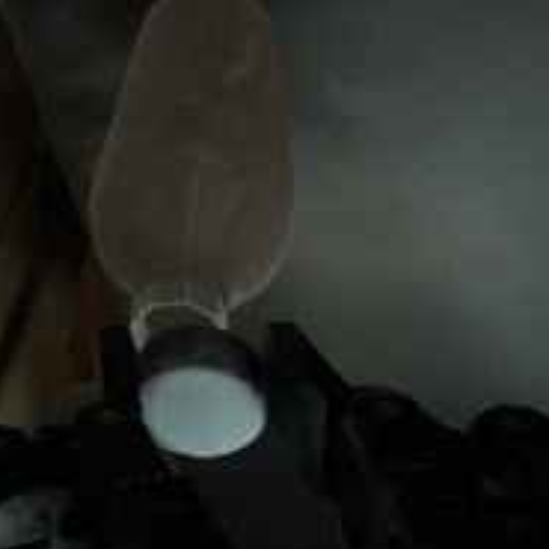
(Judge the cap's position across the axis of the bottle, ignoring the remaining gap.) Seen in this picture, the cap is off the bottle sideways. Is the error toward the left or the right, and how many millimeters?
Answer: Toward the right, 5 mm
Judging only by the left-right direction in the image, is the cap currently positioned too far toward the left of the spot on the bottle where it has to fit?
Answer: No
